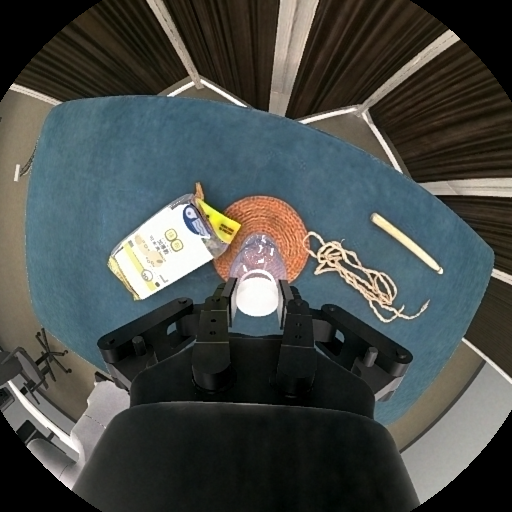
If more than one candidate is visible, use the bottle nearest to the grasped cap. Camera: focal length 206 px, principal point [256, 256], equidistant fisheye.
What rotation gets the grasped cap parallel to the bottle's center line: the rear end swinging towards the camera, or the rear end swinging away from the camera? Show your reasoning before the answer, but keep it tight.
Leading end at [257, 293]
10 mm back along its center line: [257, 302]
If it were straight, that would be at [257, 298]
The difference has a component of 4.4 px away from the camera
At about 1.25 px/mm, that's 4.4 / 1.25 = 3.5 mm
Its rear end leans asin(3.5 / 10) = 20° that way, so its leading end points towards the camera
So: towards
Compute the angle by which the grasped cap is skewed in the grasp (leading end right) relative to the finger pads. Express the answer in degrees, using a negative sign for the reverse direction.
0
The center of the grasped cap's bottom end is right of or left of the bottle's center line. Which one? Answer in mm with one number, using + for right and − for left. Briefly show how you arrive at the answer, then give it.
Leading end at [257, 293], bottle at [257, 287]
Gap along the axis ≈ 11.5 mm
Pushed straight on, it lands at [257, 287]
Its miss has a component of 0.4 px right
Scale that way ≈ 1.23 px/mm
Offset = 0.4 / 1.23 = 0.3 mm
So: 0.3
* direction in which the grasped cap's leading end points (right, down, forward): [0.04, -0.56, 0.83]
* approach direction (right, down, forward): [0.02, -0.23, 0.97]
